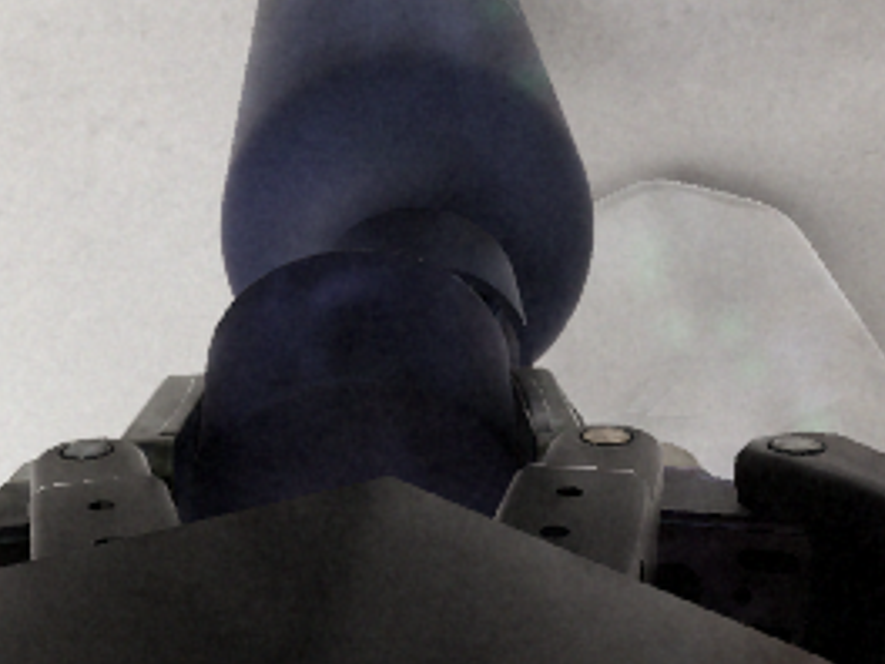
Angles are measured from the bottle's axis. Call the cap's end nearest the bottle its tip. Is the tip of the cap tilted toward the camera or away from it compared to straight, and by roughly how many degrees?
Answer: Toward the camera, 8°
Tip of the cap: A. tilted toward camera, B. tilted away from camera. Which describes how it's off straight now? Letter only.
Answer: A
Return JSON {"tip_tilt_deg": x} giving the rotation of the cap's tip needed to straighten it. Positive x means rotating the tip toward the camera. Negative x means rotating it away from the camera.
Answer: {"tip_tilt_deg": -8}
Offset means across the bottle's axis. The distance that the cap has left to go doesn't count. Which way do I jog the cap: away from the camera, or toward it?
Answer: away
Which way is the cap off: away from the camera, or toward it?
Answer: toward
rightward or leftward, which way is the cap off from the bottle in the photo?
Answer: leftward
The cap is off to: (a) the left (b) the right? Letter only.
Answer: a
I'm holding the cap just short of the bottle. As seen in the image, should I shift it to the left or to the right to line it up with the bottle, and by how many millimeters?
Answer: To the right, 9 mm
